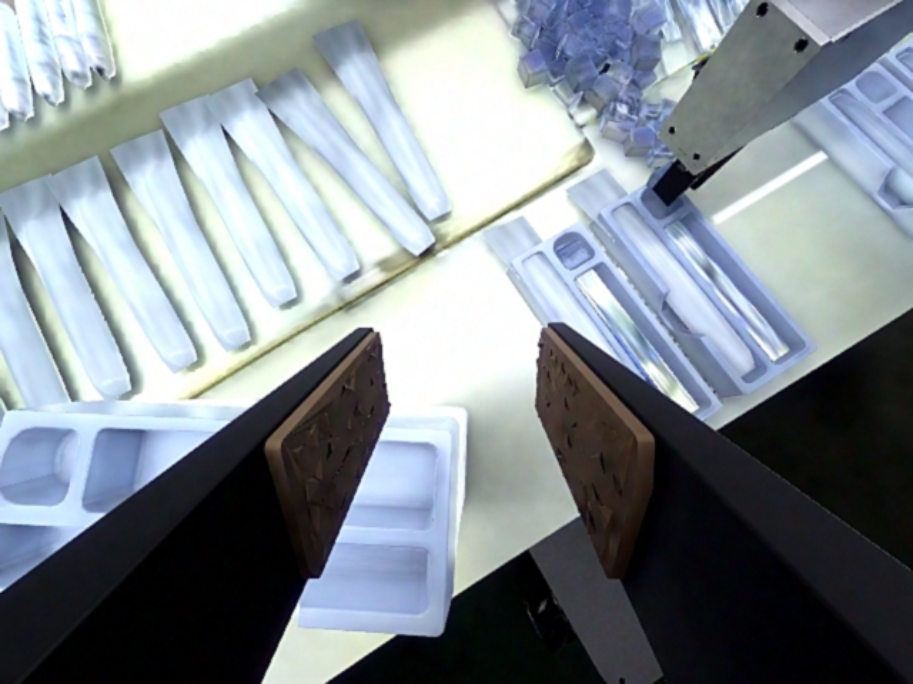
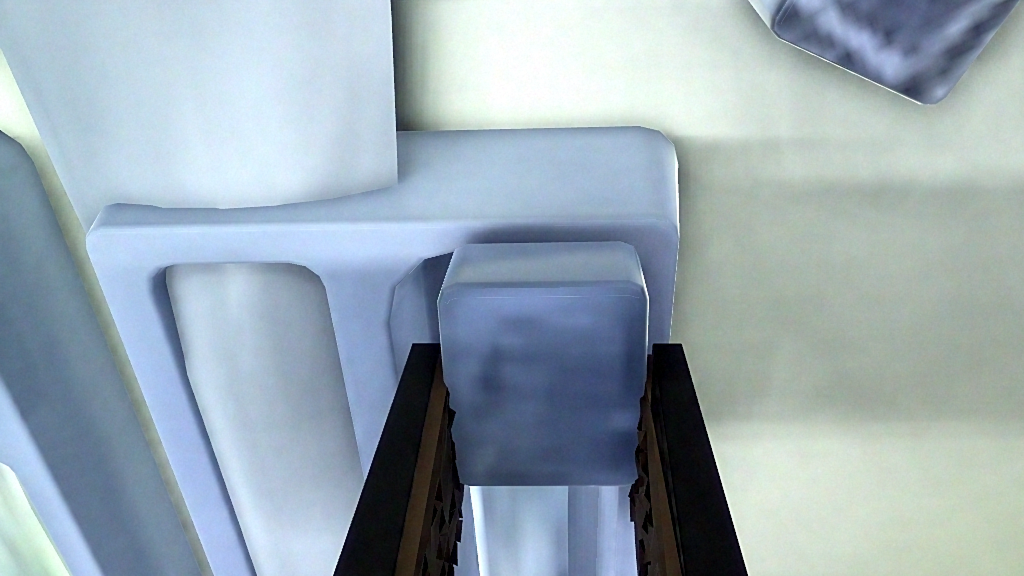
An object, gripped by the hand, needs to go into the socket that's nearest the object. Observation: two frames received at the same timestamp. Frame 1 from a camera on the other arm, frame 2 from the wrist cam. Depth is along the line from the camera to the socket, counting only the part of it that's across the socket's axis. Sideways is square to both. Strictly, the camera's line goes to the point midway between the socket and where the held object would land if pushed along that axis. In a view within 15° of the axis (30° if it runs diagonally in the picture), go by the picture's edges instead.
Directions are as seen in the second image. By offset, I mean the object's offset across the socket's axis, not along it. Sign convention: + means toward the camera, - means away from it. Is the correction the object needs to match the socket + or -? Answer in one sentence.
The correction is -.
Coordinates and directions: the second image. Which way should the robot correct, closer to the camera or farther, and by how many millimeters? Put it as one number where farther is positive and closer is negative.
+10 mm
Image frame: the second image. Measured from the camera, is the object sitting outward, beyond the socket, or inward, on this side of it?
Inward
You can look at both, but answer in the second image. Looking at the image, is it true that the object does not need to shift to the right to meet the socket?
Yes
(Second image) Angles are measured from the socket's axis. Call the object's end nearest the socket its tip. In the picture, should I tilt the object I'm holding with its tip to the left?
Yes
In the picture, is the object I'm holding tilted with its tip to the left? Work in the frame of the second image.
No
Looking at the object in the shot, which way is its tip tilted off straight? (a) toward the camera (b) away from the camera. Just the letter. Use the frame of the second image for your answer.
b
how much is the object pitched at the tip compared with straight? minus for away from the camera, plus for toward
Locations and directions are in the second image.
-11.3°
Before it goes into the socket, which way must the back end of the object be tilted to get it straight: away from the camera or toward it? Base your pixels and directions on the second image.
The back end must be tilted 11.3° away from the camera.
